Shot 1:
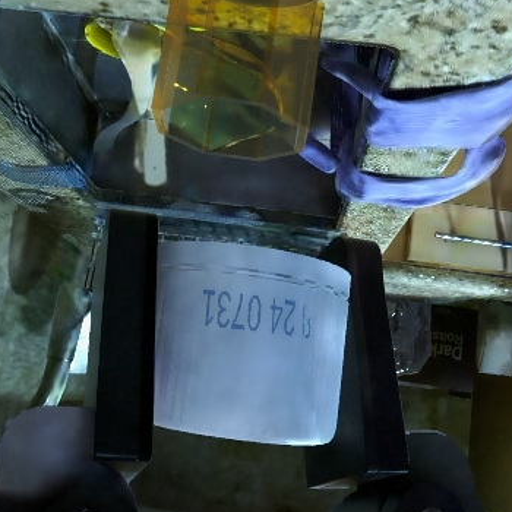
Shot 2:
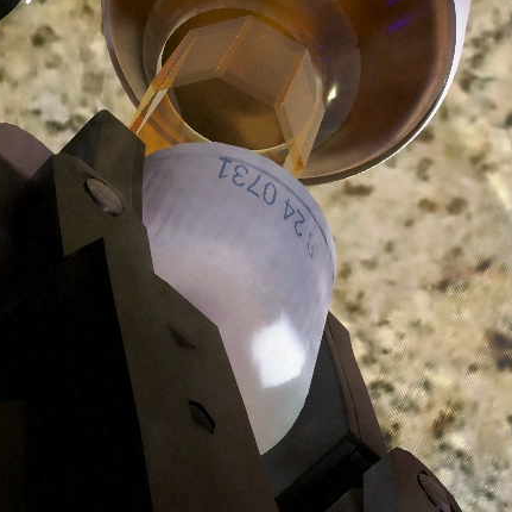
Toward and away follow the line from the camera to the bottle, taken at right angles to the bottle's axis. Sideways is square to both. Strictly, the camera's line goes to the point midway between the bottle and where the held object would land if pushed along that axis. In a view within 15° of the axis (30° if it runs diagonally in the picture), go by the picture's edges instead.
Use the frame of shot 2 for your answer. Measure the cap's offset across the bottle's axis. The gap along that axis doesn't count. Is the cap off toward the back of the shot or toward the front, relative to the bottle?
Toward the back
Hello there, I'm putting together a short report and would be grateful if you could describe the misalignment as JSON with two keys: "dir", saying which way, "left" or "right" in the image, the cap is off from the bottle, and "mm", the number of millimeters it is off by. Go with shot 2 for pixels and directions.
{"dir": "right", "mm": 6.2}
